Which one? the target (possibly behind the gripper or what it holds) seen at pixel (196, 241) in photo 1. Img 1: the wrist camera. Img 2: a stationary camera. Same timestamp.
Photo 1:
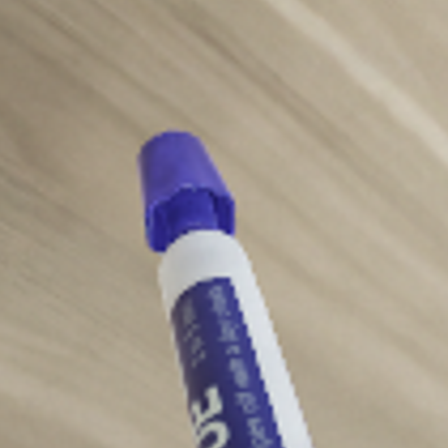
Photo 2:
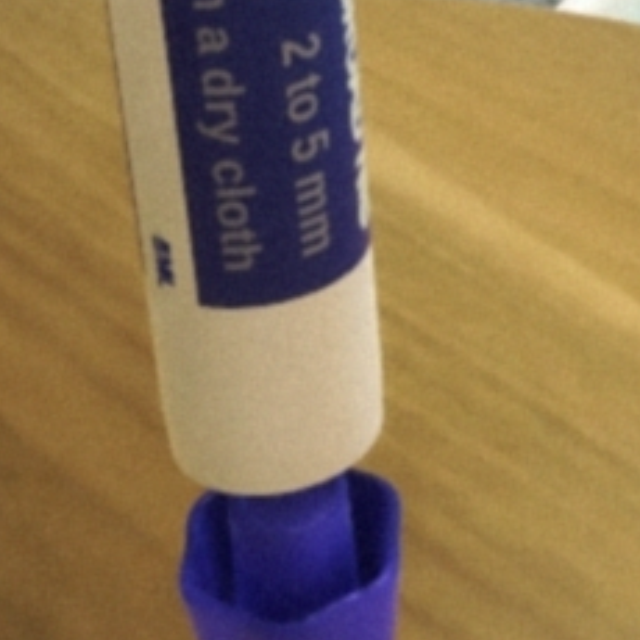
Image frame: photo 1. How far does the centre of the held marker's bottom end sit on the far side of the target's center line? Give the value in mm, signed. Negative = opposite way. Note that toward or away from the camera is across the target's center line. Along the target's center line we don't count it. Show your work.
Photo 1: leading end at (203, 268), target at (196, 241)
Photo 2: leading end at (278, 428), target at (287, 490)
Let g be the gap along the axis, d the offset away from photo 1's camera, and s the offset to the right in photo 1
s ≈ -0.2 mm
In photo 1 it looks 5.2 mm out along the axis: 0.64 g + 0.77 d = 5.2
In photo 2 it looks 5.0 mm out along the axis: 0.68 g - 0.74 d + 0.02 s = 5.0
Solving: g = 7.7 mm, d = 0.3 mm
Answer: 0.3
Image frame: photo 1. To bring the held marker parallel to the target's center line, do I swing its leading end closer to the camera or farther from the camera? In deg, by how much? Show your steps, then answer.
If it were straight, the held marker would be seen about 41° from end-on
It's seen about 32° from end-on
Its tail end leans 41 - 32 = 9° closer to the camera, so its leading end points farther from the camera
Answer: closer, 9°
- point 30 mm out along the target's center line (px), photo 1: (226, 347)
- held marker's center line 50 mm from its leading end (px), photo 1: (249, 432)
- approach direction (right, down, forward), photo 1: [-0.07, -0.70, 0.71]
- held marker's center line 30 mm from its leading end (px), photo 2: (242, 105)
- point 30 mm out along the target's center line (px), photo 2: (258, 218)
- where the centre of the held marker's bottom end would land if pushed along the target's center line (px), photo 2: (285, 494)
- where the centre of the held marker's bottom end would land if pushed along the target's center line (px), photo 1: (195, 243)
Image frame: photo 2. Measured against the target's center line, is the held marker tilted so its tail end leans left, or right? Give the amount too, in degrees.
0°
